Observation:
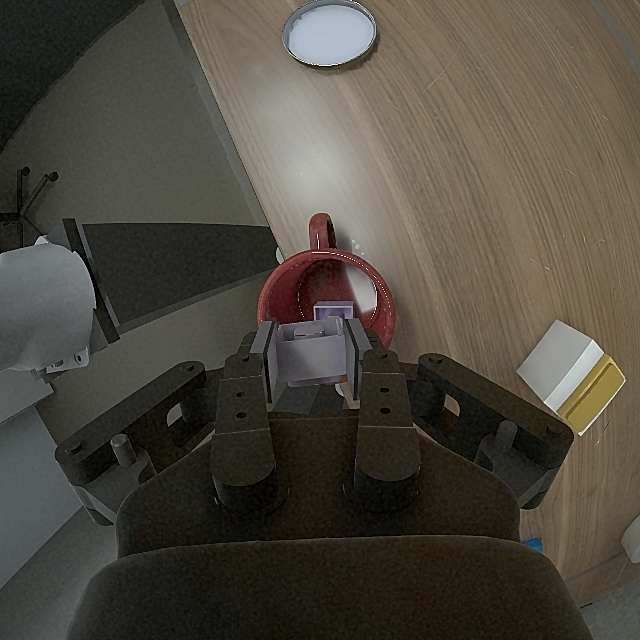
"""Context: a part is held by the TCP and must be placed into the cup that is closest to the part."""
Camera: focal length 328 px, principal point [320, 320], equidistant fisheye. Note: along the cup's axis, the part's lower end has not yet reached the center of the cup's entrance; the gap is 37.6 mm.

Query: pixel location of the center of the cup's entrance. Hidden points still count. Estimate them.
[324, 320]
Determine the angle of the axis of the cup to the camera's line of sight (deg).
17
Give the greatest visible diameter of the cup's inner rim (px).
125
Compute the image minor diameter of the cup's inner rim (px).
119
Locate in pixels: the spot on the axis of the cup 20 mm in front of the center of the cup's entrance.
[318, 328]
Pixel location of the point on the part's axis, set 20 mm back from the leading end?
[311, 350]
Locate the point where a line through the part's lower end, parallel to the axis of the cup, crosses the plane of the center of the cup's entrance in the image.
[322, 320]
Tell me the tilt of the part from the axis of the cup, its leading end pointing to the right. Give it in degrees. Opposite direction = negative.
-12
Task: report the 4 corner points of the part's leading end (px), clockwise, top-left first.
[279, 324], [338, 317], [342, 350], [284, 358]
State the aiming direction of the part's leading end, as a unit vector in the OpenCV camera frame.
[-0.04, -0.25, 0.97]
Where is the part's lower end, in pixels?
[311, 338]
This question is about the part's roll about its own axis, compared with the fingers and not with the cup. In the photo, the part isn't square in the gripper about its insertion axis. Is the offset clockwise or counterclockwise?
Counterclockwise
